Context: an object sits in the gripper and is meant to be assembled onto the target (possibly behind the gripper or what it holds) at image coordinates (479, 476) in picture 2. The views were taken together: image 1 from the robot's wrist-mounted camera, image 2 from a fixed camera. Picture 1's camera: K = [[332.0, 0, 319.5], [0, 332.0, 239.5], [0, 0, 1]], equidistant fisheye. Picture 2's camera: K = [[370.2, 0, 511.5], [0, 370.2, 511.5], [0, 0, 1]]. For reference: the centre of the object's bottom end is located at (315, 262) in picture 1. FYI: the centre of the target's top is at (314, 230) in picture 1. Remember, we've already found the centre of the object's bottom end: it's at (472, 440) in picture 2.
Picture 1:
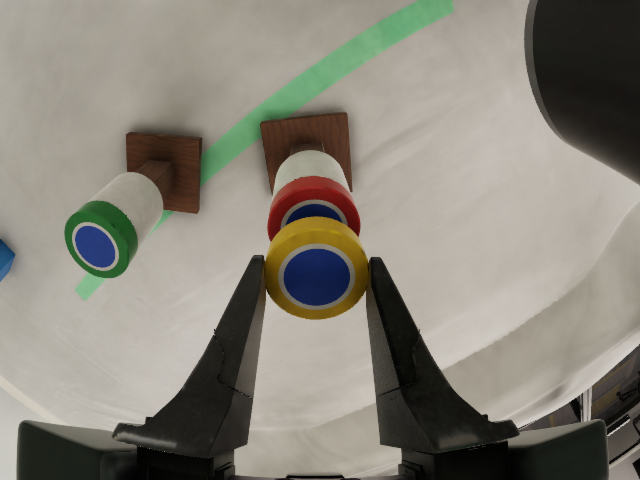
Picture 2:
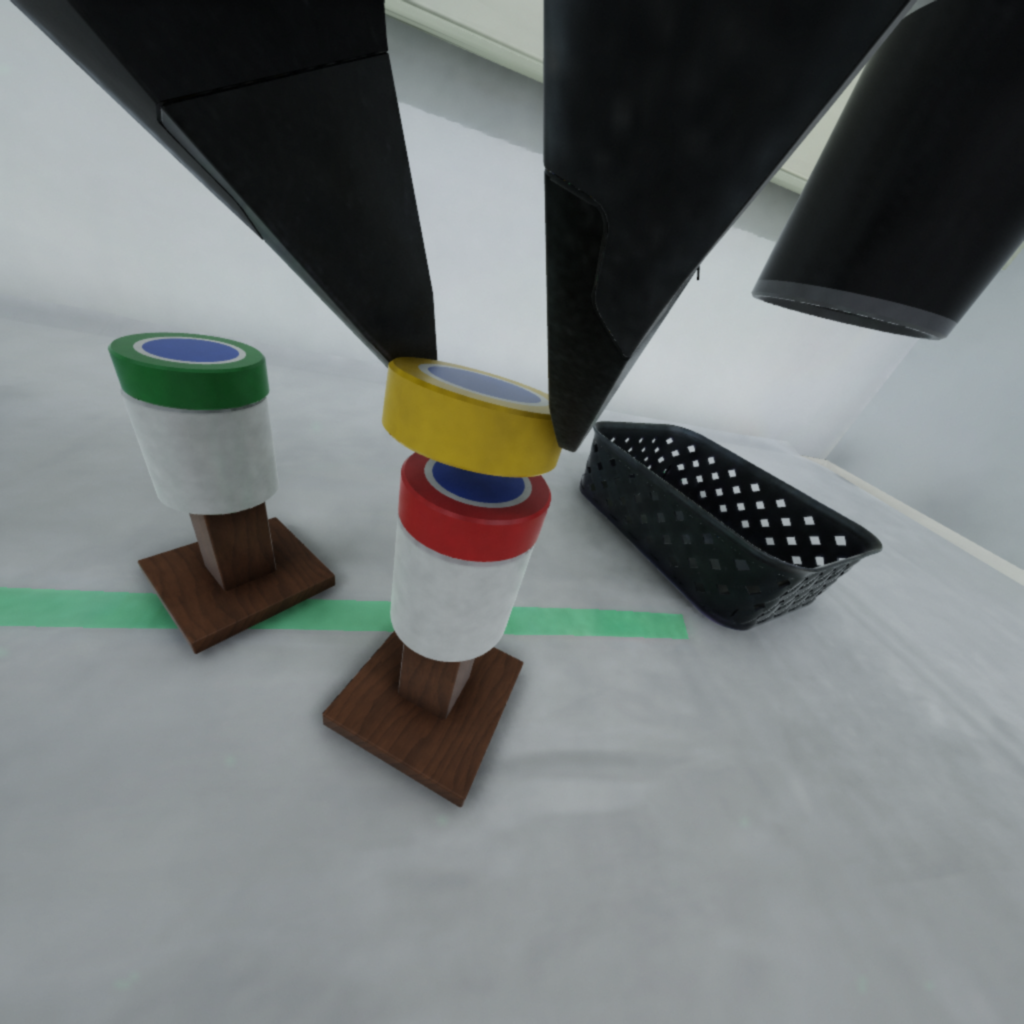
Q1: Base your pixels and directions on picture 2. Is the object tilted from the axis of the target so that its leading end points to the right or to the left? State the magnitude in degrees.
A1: 2° left

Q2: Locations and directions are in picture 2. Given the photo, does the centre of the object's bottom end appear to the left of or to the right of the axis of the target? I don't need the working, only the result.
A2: Left

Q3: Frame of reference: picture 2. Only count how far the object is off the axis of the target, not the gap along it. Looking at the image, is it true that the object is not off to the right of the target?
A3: Yes

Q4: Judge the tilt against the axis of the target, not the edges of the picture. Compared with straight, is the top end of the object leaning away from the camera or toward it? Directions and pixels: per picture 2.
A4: Away

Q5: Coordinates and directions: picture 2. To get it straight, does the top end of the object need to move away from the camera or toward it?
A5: Toward

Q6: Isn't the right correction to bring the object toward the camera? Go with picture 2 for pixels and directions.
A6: No

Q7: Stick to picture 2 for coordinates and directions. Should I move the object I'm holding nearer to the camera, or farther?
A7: I should move it farther.
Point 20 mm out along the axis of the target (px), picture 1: (316, 256)
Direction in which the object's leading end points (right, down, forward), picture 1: [-0.04, -0.41, 0.91]
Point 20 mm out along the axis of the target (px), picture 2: (494, 404)
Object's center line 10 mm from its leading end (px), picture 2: (482, 397)
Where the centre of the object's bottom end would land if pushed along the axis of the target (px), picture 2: (464, 486)
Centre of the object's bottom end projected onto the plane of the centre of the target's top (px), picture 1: (314, 245)

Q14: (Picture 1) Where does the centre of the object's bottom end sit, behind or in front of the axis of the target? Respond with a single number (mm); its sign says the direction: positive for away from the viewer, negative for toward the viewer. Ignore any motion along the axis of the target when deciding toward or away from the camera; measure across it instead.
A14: 7.7

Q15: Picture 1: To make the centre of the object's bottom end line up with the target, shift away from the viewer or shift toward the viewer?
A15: Toward
